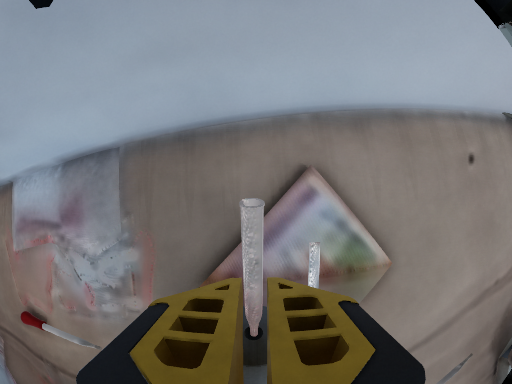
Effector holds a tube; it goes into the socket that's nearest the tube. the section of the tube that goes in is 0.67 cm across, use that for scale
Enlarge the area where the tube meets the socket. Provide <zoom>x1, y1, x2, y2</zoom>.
<zoom>200, 270, 300, 370</zoom>
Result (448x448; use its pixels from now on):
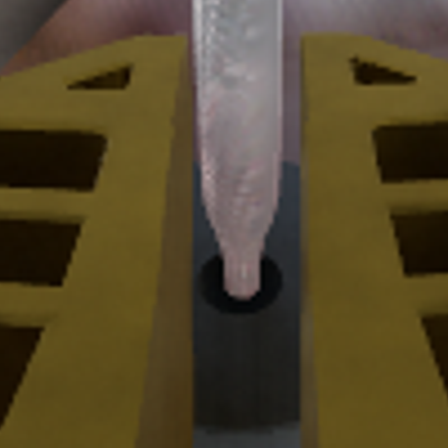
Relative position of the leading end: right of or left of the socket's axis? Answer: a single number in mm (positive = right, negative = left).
0
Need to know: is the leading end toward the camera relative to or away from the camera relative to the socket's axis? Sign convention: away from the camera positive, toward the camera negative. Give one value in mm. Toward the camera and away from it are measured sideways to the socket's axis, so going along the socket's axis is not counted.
-2
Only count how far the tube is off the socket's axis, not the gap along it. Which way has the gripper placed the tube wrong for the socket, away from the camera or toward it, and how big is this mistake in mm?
Toward the camera, 2 mm.
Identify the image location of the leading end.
(242, 284)
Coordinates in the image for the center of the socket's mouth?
(240, 281)
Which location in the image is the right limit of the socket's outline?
(283, 280)
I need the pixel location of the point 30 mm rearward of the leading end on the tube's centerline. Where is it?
(238, 69)
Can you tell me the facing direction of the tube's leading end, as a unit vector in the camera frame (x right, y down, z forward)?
[0.00, 0.94, 0.35]
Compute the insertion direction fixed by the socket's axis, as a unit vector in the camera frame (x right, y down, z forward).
[0.00, 0.93, 0.36]
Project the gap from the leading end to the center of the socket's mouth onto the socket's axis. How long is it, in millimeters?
3 mm
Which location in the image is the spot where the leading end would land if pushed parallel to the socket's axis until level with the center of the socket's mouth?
(242, 298)
